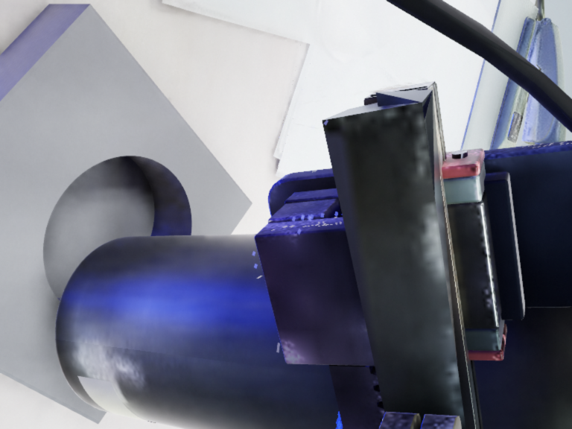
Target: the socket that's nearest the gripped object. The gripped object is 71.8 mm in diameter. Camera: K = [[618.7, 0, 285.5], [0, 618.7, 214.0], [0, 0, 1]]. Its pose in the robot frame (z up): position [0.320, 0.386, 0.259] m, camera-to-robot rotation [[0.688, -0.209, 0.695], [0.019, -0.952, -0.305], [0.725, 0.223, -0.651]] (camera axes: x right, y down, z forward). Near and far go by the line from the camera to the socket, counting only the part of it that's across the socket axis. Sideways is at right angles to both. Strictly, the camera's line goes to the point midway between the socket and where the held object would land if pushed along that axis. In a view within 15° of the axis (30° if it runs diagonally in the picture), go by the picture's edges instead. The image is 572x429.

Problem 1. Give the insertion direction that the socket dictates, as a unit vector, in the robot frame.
[0.00, 0.00, -1.00]

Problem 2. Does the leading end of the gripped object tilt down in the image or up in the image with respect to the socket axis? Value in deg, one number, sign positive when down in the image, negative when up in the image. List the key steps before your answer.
Leading end at [125, 322]
50 mm back along its center line: [216, 330]
If it were straight, that would be at [201, 368]
The difference has a component of 40.0 px up in the image
At about 2.79 px/mm, that's 40.0 / 2.79 = 14.3 mm
Its rear end leans asin(14.3 / 50) = 17° that way, so its leading end points down in the image
Final answer: 17

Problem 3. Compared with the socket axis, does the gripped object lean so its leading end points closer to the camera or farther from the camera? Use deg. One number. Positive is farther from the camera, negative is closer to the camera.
0

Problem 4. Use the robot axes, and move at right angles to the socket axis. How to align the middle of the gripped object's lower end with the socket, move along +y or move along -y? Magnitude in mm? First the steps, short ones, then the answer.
Move down in the image ≈ -30.4 mm, along [-0.64, -0.77, 0.00]
Move farther from the camera ≈ -7.9 mm, along [0.77, -0.64, 0.00]
y: -30.4 × -0.77 + -7.9 × -0.64 = 28.5 mm
Final answer: +y, 28.5 mm

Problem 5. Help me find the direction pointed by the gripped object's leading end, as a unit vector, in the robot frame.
[-0.18, -0.22, -0.96]
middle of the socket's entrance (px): [124, 239]
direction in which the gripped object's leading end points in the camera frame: [-0.82, 0.03, 0.56]
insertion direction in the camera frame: [-0.73, -0.22, 0.65]
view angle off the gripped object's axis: 42°
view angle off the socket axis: 36°
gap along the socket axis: 18.8 mm
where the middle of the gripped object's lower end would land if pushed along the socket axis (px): [101, 307]
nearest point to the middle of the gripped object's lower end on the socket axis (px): [149, 250]
